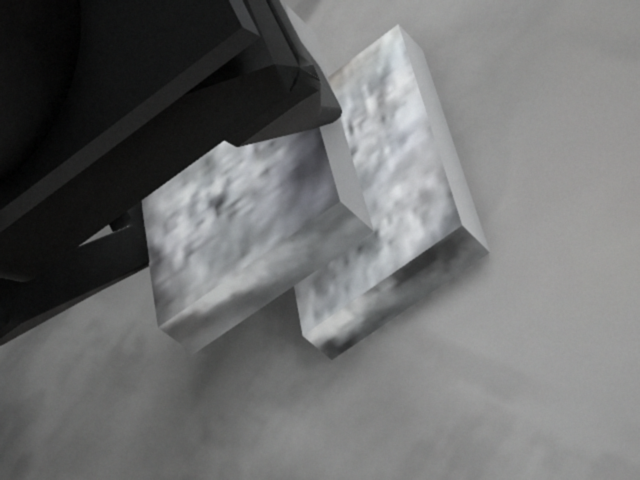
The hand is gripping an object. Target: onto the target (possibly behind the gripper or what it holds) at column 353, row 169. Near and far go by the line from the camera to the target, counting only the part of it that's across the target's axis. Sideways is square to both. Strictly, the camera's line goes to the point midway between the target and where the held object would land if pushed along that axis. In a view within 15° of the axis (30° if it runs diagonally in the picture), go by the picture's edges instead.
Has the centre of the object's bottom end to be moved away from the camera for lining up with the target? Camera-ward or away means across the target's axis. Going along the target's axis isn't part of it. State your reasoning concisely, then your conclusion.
Leading end at (257, 185), target at (353, 169)
Gap along the axis ≈ 7.8 mm
Pushed straight on, it lands at (278, 204)
Its miss has a component of 31.1 px away from the camera
Scale that way ≈ 2.26 px/mm
Offset = 31.1 / 2.26 = 13.8 mm
Answer: no
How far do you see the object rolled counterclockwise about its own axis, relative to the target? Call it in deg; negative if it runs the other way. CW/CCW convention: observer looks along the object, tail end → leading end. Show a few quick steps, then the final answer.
Across its leading end, its midline runs from (176, 243) to (342, 124)
Matched to the target, that would run from (176, 243) to (342, 124)
So it's rolled about 0°
Answer: 0
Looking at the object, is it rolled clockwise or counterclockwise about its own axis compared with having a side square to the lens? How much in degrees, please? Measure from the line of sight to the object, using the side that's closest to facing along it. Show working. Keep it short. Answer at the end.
Across its leading end, its midline runs from (176, 243) to (342, 124)
Square to the camera, that would run from (187, 267) to (327, 103)
So it's rolled about 23° clockwise
Answer: clockwise, 23°
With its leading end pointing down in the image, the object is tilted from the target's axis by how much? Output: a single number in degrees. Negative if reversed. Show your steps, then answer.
Leading end at (257, 185)
10 mm back along its center line: (230, 162)
If it were straight, that would be at (229, 160)
The difference has a component of 0.7 px down in the image
At about 4.35 px/mm, that's 0.7 / 4.35 = 0.2 mm
Its tail end leans asin(0.2 / 10) = 1° that way, so its leading end points up in the image
Answer: -1
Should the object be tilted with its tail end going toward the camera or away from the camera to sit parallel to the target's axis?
away
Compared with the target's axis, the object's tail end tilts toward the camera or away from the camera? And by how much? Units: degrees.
toward, 5°
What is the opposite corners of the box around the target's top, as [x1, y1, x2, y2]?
[264, 22, 463, 337]
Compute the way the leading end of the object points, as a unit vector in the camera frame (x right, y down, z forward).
[0.60, 0.51, 0.62]
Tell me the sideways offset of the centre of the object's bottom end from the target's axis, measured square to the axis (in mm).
22.5 mm
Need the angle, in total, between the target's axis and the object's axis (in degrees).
5°
